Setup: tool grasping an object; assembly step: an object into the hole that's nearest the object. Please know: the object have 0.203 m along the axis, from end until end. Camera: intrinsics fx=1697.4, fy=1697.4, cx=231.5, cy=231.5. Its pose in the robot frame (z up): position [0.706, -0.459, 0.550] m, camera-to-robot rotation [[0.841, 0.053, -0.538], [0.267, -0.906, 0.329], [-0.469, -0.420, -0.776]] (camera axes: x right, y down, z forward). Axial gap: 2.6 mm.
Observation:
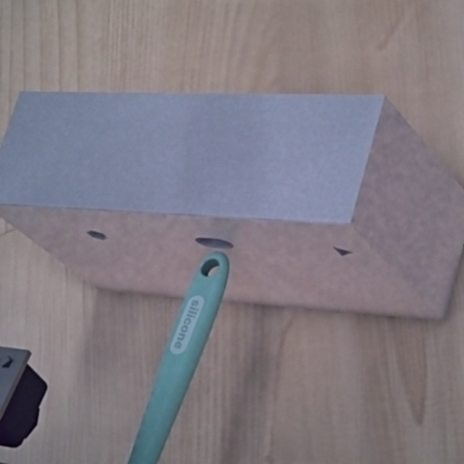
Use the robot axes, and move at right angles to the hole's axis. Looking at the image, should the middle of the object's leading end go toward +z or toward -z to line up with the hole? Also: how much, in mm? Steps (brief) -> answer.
Move to the right ≈ -3.2 mm, along [0.82, 0.00, -0.57]
Move away from the viewer ≈ -1.1 mm, along [-0.57, 0.00, -0.82]
z: -3.2 × -0.57 + -1.1 × -0.82 = 2.7 mm
Answer: +z, 2.7 mm

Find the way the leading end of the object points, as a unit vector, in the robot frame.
[0.01, 1.00, -0.10]

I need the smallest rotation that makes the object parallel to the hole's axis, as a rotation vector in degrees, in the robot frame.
[6, 0, 0]

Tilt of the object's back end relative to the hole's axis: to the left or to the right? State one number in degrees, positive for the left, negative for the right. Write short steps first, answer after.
Leading end at (220,252)
50 mm back along its center line: (175,372)
If it were straight, that would be at (183,378)
The difference has a component of 8.6 px to the left
At about 2.77 px/mm, that's 8.6 / 2.77 = 3.1 mm
Its back end leans asin(3.1 / 50) = 4° that way, so its leading end points to the right
Answer: +4

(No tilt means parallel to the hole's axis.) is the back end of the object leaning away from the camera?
no

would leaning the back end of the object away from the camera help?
yes

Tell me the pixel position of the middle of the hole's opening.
(214,243)

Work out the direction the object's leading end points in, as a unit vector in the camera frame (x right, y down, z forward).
[0.32, -0.86, 0.40]

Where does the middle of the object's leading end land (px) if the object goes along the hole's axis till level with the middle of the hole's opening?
(222,246)

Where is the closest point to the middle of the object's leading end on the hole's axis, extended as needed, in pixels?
(212,249)
